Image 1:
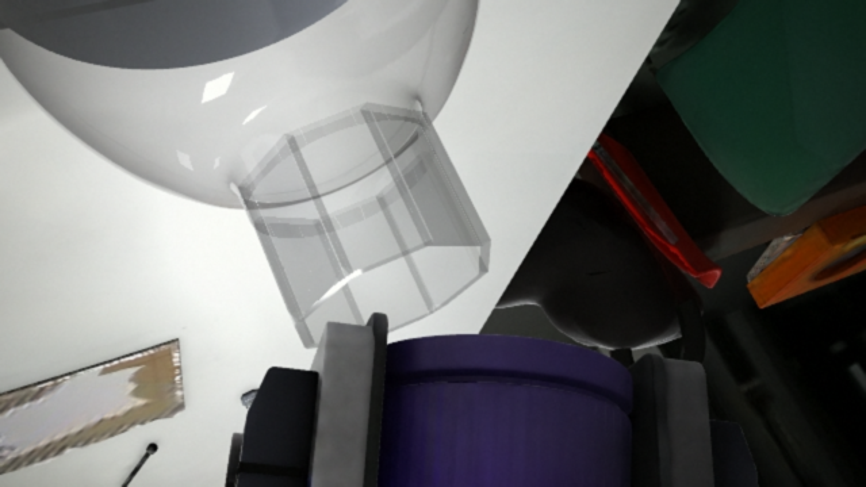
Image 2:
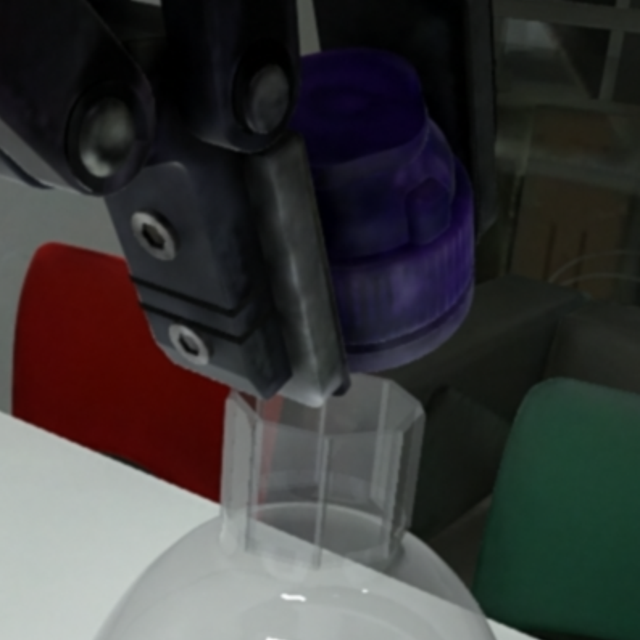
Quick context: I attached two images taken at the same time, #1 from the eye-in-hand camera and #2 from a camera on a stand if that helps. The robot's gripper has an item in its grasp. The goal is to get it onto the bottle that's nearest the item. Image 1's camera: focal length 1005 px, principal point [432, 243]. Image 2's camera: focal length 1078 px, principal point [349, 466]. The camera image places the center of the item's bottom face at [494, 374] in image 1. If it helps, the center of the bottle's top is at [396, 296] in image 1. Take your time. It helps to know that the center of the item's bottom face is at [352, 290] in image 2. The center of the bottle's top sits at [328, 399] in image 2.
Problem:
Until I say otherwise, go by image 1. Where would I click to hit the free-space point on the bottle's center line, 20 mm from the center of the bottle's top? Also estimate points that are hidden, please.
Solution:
[465, 447]
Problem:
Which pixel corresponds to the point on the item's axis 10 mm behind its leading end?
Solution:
[490, 459]
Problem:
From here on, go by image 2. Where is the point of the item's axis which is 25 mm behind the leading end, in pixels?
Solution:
[338, 129]
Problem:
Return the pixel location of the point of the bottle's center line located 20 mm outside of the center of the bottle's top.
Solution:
[341, 253]
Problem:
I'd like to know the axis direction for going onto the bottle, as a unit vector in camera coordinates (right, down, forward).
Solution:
[-0.09, 0.90, 0.42]
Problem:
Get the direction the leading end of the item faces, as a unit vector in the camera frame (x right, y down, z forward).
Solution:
[0.07, 0.63, 0.77]
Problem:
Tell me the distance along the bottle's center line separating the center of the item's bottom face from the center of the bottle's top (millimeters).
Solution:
14 mm
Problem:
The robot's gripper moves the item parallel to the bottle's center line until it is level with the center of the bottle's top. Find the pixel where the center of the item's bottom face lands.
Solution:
[343, 384]
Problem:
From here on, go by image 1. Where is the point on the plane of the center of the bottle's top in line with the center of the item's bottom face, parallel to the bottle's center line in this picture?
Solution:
[446, 274]
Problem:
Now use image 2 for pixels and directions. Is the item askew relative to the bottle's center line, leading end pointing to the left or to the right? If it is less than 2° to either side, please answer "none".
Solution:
right
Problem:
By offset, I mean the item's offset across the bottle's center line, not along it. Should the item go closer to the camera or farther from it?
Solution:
Closer
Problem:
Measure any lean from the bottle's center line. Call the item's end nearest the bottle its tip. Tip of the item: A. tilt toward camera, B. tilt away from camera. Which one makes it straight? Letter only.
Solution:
A
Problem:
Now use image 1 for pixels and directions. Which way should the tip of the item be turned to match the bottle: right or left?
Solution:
Left
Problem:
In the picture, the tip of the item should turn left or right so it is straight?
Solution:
left
